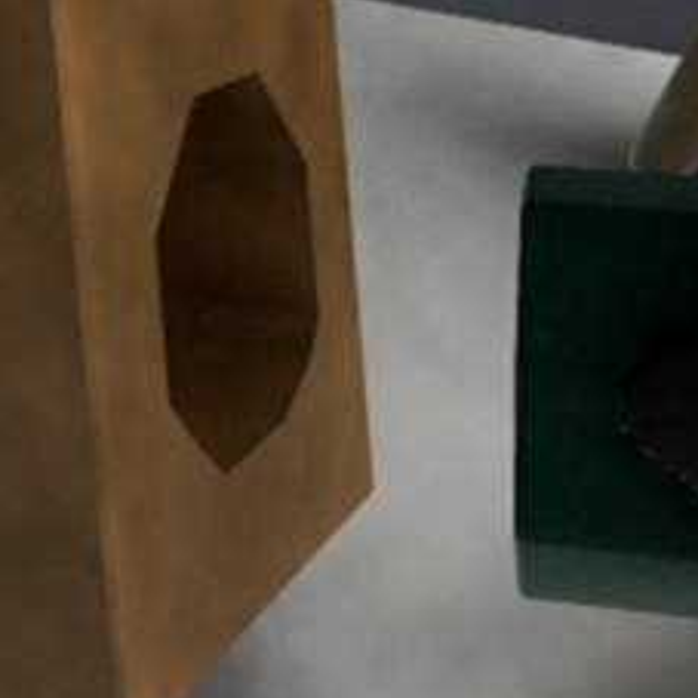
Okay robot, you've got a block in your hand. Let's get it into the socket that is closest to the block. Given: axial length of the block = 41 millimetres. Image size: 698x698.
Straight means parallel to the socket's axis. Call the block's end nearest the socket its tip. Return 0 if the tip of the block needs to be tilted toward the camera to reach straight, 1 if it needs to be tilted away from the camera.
1

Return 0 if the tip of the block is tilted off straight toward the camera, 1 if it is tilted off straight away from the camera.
0

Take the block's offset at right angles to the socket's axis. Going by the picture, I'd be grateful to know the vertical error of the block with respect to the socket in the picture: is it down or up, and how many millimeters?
Down, 7.6 mm
